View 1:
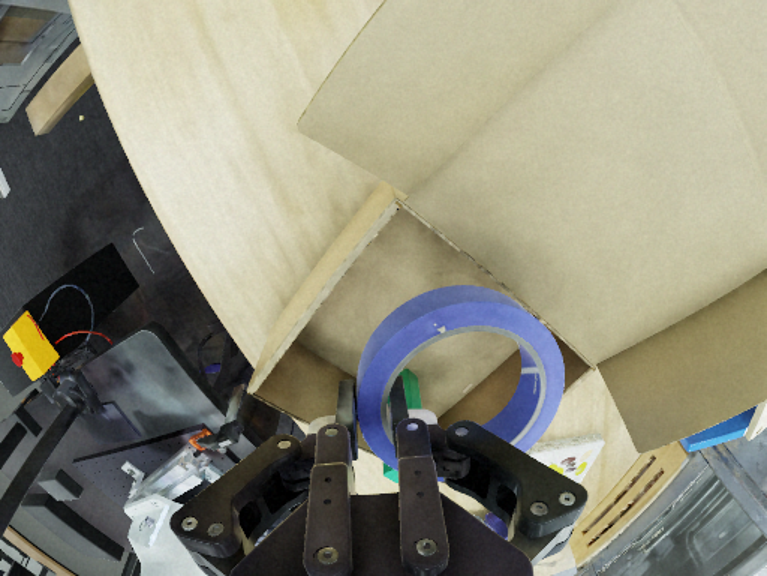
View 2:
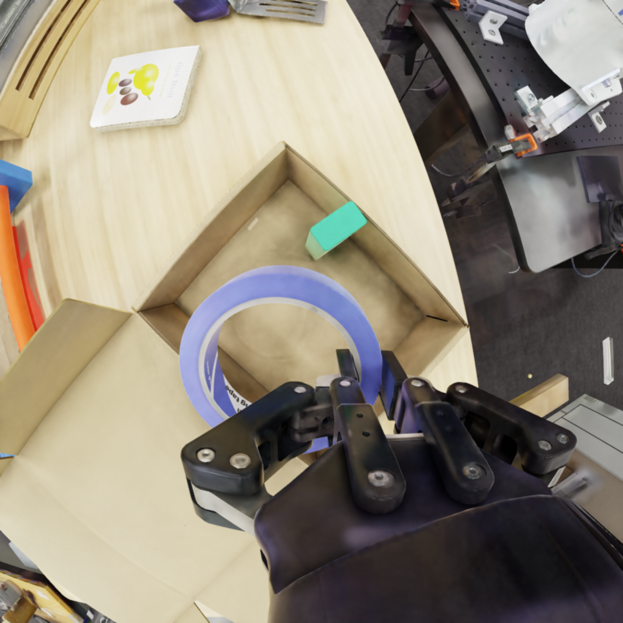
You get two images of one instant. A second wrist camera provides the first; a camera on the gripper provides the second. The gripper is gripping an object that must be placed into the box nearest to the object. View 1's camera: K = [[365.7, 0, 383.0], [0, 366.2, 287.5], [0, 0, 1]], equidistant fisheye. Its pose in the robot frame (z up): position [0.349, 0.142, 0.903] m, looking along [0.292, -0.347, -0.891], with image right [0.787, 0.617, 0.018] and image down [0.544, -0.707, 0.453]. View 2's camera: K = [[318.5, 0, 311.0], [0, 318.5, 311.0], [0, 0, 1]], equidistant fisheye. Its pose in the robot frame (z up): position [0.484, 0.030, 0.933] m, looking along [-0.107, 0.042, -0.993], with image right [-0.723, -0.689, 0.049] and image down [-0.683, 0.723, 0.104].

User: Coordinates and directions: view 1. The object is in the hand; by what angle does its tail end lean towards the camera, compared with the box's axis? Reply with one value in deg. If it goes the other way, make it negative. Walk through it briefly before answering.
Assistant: If it were straight, the object would be seen about 43° from end-on
It's seen about 33° from end-on
Its tail end leans 43 - 33 = 10° towards the camera, so its leading end points away from the camera
Answer: +10

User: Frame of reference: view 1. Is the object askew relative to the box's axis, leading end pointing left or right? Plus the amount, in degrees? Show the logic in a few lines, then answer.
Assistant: Leading end at (455, 379)
20 mm back along its center line: (464, 399)
If it were straight, that would be at (462, 405)
The difference has a component of 3.2 px right
At about 2.07 px/mm, that's 3.2 / 2.07 = 1.5 mm
Its tail end leans asin(1.5 / 20) = 4° that way, so its leading end points left
Answer: Left, 4°

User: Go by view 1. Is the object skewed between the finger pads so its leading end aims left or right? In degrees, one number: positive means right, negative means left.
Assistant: 0

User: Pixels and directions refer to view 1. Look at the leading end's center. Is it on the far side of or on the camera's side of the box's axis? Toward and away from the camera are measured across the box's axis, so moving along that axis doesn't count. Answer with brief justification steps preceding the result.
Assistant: Leading end at (455, 379), box at (430, 387)
Gap along the axis ≈ 16.6 mm
Pushed straight in, it lands at (450, 359)
Its miss has a component of 22.1 px towards the camera
Scale that way ≈ 1.28 px/mm
Offset = 22.1 / 1.28 = 17.3 mm
Answer: Camera's side

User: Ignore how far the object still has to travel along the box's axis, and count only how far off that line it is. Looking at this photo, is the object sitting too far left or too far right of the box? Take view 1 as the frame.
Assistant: It's sitting too far right.
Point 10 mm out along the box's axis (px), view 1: (432, 398)
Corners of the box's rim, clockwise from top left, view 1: (401, 205), (592, 367), (444, 483), (252, 392)
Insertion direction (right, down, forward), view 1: [-0.02, -0.45, 0.89]
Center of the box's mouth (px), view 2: (302, 318)
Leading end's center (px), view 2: (282, 356)
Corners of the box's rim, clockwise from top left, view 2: (287, 145), (465, 323), (317, 472), (135, 312)
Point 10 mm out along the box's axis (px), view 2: (302, 320)
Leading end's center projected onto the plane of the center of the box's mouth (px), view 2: (283, 350)

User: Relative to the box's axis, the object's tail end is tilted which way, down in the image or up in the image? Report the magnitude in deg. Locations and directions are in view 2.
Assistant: Down, 11°
